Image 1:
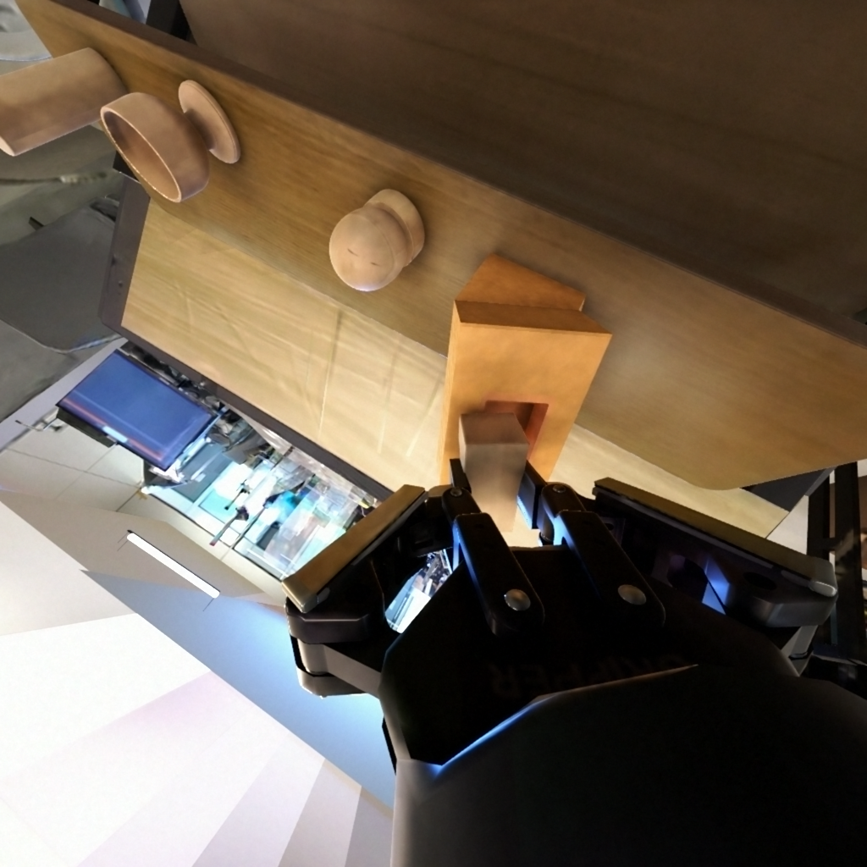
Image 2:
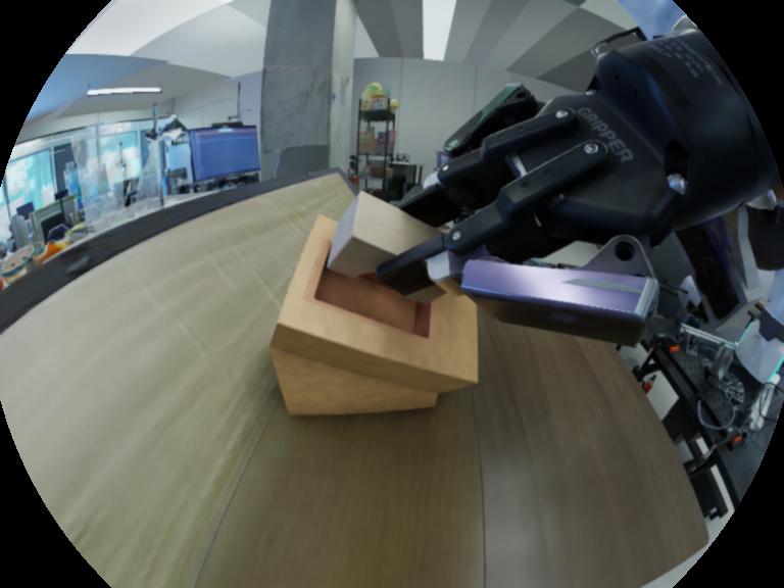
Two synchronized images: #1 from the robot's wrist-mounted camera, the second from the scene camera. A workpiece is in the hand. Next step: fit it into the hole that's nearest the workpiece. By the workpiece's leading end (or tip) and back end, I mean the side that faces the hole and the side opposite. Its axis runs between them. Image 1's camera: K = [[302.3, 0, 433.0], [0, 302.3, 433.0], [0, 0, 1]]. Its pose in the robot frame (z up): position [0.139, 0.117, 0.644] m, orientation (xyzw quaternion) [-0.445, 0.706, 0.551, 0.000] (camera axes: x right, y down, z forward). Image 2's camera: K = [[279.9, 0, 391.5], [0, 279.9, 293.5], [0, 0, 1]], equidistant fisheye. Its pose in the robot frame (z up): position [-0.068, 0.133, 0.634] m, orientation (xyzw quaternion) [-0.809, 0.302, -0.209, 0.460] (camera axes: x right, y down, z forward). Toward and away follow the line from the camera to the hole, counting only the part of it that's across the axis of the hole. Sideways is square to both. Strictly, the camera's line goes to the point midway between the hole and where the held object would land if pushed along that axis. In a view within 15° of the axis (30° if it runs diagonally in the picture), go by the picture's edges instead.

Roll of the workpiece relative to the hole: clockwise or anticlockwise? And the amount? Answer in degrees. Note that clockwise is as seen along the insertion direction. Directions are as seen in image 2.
anticlockwise, 5°
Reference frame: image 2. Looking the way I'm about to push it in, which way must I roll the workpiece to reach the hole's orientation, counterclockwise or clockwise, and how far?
Clockwise, 5°.
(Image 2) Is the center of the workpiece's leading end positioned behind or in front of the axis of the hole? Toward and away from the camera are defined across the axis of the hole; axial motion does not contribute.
behind
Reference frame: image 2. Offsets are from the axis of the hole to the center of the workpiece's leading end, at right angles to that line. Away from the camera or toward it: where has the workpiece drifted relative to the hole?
Away from it
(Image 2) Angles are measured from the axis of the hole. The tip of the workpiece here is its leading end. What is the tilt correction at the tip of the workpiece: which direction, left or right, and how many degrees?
Right, 4°
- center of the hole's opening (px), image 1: x=504, y=449
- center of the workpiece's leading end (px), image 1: x=482, y=458
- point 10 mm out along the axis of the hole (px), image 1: x=507, y=460
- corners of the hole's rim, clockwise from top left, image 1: x=486, y=399, x=549, y=403, x=518, y=488, x=467, y=486
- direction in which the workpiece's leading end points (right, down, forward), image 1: [-0.03, -0.54, 0.84]
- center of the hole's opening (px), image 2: x=379, y=292
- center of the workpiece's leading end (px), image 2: x=382, y=265
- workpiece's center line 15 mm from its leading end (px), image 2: x=397, y=251
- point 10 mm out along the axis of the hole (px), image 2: x=388, y=283
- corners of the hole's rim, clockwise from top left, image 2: x=330, y=245, x=431, y=288, x=428, y=339, x=313, y=298
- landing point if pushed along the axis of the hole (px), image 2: x=378, y=270
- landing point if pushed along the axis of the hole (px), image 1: x=481, y=452
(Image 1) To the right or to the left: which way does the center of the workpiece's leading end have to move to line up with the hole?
right
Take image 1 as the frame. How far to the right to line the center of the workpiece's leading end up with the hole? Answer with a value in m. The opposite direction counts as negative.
0.0136
